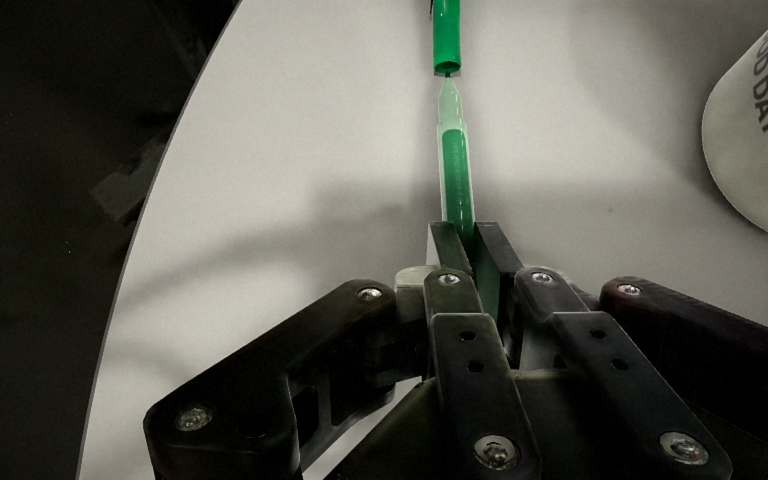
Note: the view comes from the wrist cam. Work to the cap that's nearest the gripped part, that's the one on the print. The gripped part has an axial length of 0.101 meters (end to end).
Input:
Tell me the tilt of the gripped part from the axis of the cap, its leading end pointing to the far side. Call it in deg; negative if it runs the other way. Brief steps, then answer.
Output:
If it were straight, the gripped part would be seen about 63° from end-on
It's seen about 49° from end-on
Its tail end leans 63 - 49 = 14° to the near side, so its leading end points to the far side
So: +14
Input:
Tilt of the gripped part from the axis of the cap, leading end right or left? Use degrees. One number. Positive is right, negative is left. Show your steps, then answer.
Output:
Leading end at (447, 69)
50 mm back along its center line: (456, 188)
If it were straight, that would be at (454, 201)
The difference has a component of 2.8 px right
At about 2.97 px/mm, that's 2.8 / 2.97 = 0.9 mm
Its tail end leans asin(0.9 / 50) = 1° that way, so its leading end points left
So: -1
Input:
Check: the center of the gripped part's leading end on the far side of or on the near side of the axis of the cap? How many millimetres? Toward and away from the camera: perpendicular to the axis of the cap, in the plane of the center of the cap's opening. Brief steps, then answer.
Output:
Leading end at (447, 69), cap at (447, 67)
Gap along the axis ≈ 0.3 mm
Pushed straight in, it lands at (447, 68)
Its miss has a component of 1.0 px to the far side
Scale that way ≈ 1.3 px/mm
Offset = 1.0 / 1.3 = 0.8 mm
So: 0.8 mm to the far side
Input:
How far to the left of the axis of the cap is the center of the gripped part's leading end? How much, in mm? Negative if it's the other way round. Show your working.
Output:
Leading end at (447, 69), cap at (447, 67)
Gap along the axis ≈ 0.3 mm
Pushed straight in, it lands at (447, 68)
Its miss has a component of 0.2 px left
Scale that way ≈ 2.76 px/mm
Offset = 0.2 / 2.76 = 0.1 mm
So: +0.1
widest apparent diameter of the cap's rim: 25 px
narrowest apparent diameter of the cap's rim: 12 px
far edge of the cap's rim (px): (447, 73)
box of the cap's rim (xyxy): [435, 61, 459, 73]
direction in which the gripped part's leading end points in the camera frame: [-0.01, -0.91, 0.41]
